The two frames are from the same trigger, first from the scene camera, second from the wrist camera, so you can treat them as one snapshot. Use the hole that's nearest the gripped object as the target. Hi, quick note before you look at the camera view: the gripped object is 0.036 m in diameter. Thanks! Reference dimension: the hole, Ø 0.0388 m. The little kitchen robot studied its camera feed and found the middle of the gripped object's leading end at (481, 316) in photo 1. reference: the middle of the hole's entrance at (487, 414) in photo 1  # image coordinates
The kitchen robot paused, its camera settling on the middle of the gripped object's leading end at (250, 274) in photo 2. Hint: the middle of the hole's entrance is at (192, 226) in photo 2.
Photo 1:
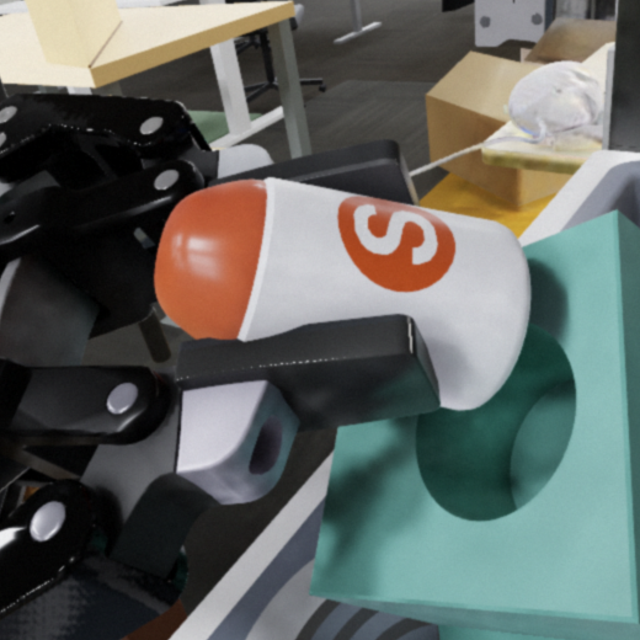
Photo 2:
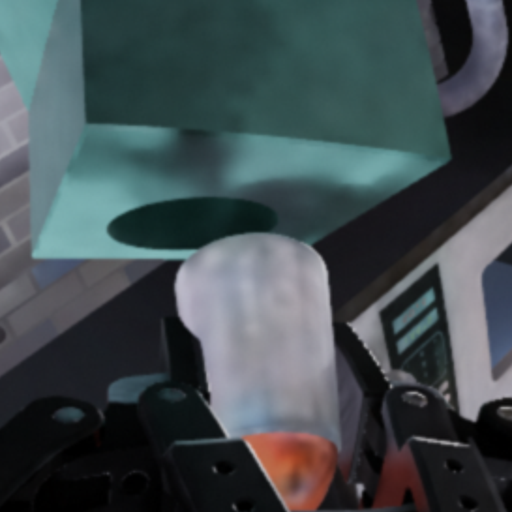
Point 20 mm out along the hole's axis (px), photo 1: (412, 378)
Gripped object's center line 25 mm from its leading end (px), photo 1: (358, 290)
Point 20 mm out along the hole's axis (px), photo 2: (199, 312)
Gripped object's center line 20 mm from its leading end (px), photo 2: (258, 348)
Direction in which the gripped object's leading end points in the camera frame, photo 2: [0.00, -0.91, 0.42]
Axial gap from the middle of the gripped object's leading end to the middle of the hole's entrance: 9.5 mm
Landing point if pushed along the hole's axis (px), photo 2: (247, 235)
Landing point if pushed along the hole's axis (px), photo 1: (513, 335)

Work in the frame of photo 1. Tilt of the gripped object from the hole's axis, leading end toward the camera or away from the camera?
Toward

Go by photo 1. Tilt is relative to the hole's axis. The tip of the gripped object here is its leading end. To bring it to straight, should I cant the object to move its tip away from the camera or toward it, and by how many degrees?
Tip away from the camera, 12°

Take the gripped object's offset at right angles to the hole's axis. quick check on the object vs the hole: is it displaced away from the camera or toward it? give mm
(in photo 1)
away from the camera, 3.8 mm

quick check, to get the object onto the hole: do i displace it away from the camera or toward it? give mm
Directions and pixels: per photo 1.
toward the camera, 3.8 mm

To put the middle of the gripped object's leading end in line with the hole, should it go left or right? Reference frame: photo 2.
Left

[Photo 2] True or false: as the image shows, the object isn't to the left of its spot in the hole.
True
